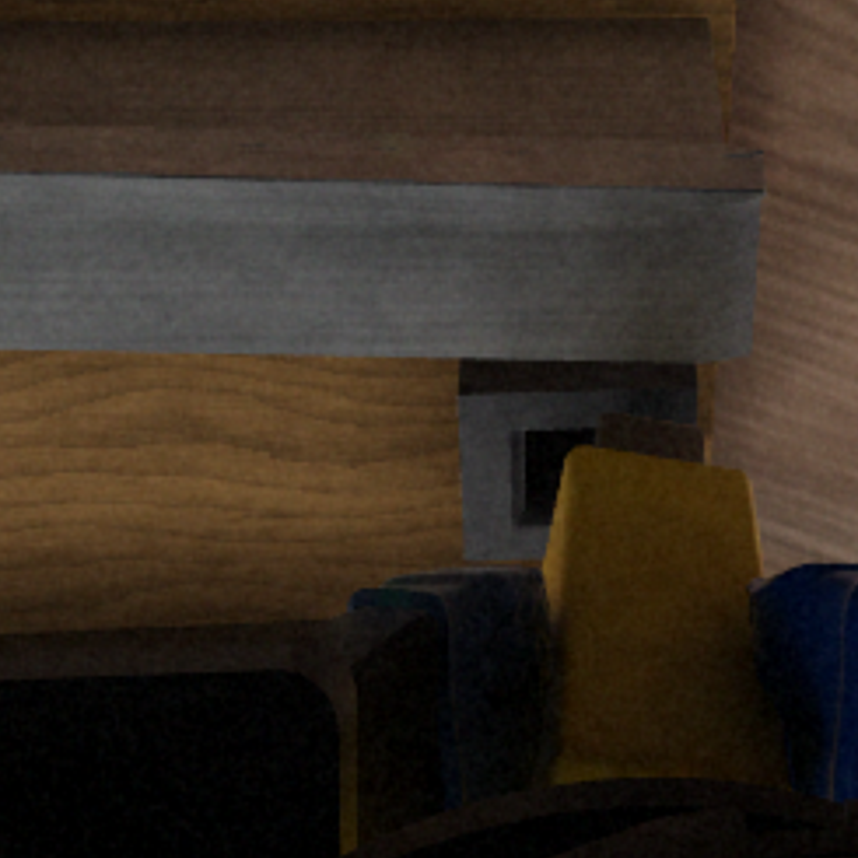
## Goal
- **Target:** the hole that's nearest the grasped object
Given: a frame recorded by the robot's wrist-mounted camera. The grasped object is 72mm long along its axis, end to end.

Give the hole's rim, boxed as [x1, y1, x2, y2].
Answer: [514, 429, 642, 524]
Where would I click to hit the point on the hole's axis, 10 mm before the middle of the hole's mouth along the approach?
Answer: [579, 541]
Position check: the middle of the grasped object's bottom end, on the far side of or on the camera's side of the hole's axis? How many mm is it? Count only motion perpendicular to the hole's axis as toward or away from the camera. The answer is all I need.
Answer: camera's side, 7.4 mm
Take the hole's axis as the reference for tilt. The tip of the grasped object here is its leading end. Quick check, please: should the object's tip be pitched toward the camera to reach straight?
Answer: Yes
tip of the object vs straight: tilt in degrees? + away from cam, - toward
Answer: +18.2°
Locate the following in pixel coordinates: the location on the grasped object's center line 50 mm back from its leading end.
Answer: [648, 711]
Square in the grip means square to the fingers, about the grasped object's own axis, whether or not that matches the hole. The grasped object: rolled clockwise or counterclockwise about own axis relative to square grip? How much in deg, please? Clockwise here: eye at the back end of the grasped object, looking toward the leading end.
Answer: clockwise, 12.2 degrees
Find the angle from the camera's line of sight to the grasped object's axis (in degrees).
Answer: 27.0 degrees
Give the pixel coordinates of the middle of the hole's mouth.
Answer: [578, 477]
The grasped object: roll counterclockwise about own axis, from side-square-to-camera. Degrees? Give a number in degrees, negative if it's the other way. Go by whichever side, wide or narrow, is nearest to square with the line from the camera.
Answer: -12.8
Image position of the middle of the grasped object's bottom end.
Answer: [641, 455]
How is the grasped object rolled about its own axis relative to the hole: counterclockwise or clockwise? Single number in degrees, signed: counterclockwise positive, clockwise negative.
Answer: -10.8
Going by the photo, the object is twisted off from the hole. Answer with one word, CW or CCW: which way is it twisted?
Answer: CW
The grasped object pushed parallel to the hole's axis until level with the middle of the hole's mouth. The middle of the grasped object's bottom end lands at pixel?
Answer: [639, 429]
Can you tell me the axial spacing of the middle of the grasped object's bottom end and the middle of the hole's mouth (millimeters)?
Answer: 4.3 mm
